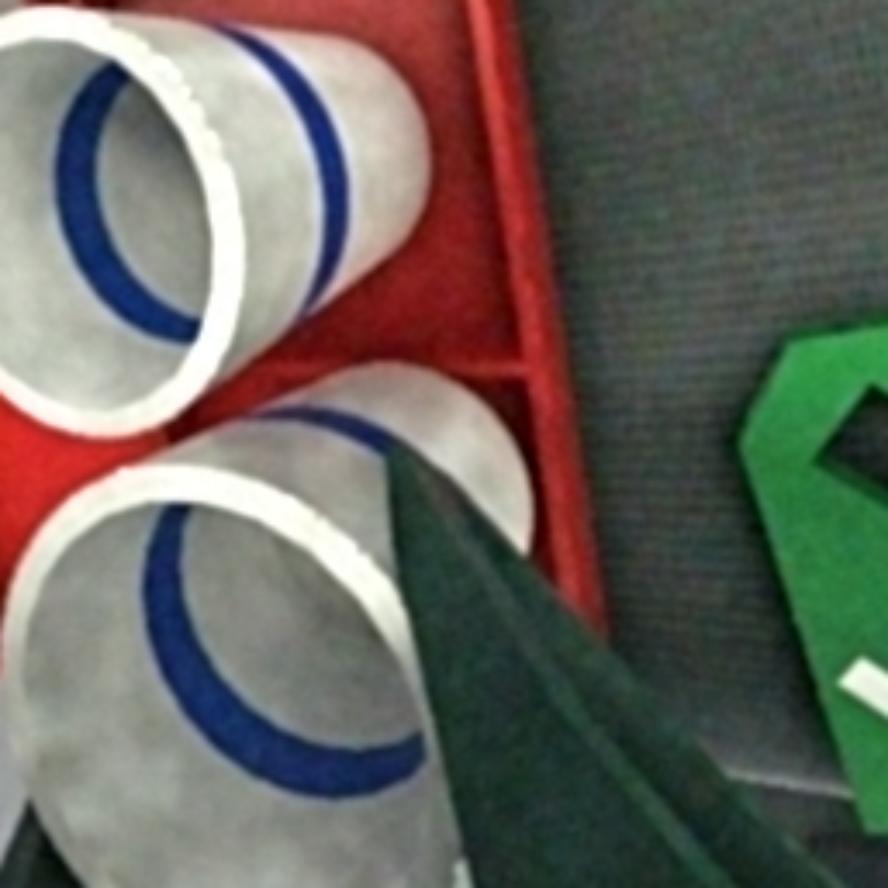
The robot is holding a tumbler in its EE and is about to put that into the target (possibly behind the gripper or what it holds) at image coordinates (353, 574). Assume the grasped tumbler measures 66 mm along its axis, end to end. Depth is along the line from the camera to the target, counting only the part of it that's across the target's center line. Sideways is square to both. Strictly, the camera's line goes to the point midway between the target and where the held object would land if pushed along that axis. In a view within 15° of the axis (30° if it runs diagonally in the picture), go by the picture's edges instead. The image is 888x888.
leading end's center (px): [397, 493]
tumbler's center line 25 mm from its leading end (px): [346, 555]
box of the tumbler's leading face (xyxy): [277, 362, 531, 625]
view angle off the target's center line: 41 deg
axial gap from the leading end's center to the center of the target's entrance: 5.5 mm
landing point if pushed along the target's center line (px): [409, 479]
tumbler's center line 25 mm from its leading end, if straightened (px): [329, 573]
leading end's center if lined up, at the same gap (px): [340, 591]
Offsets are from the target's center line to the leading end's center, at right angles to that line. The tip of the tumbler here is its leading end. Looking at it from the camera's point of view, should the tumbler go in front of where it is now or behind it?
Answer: behind
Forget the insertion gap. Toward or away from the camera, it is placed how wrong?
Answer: Too much toward the camera
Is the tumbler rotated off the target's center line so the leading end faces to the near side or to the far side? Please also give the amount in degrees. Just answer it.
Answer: 10 deg to the far side
